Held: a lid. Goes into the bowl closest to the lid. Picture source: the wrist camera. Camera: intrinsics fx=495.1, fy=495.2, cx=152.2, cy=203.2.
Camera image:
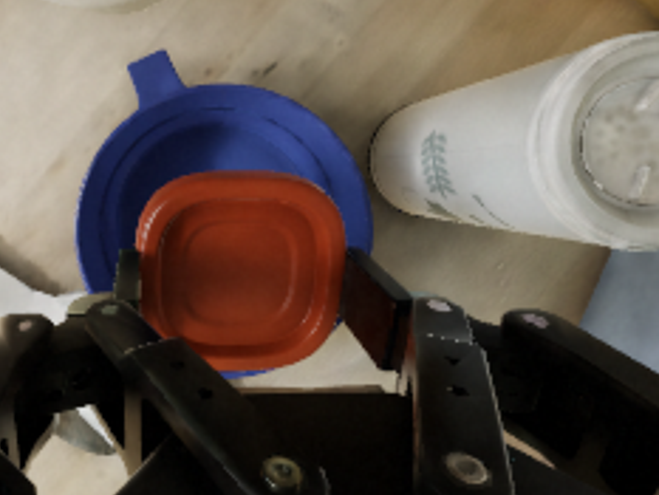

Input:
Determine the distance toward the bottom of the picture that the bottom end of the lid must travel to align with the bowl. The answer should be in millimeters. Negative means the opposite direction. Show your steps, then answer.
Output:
Leading end at [236, 270], bowl at [219, 233]
Gap along the axis ≈ 11.5 mm
Pushed straight in, it lands at [233, 263]
Its miss has a component of 30.1 px toward the bottom of the picture
Scale that way ≈ 2.8 px/mm
Offset = 30.1 / 2.8 = 10.8 mm
Final answer: -10.8
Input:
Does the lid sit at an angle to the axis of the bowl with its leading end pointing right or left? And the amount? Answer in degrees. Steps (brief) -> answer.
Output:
Leading end at [236, 270]
10 mm back along its center line: [242, 282]
If it were straight, that would be at [239, 276]
The difference has a component of 3.5 px right
At about 3.25 px/mm, that's 3.5 / 3.25 = 1.1 mm
Its rear end leans asin(1.1 / 10) = 6° that way, so its leading end points left
Final answer: Left, 6°
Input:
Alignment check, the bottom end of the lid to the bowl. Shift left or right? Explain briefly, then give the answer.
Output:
Leading end at [236, 270], bowl at [219, 233]
Gap along the axis ≈ 11.5 mm
Pushed straight in, it lands at [233, 263]
Its miss has a component of 14.1 px right
Scale that way ≈ 2.85 px/mm
Offset = 14.1 / 2.85 = 4.9 mm
Final answer: Left
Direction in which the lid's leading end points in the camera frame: [-0.02, -0.26, 0.97]
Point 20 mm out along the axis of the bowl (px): [223, 241]
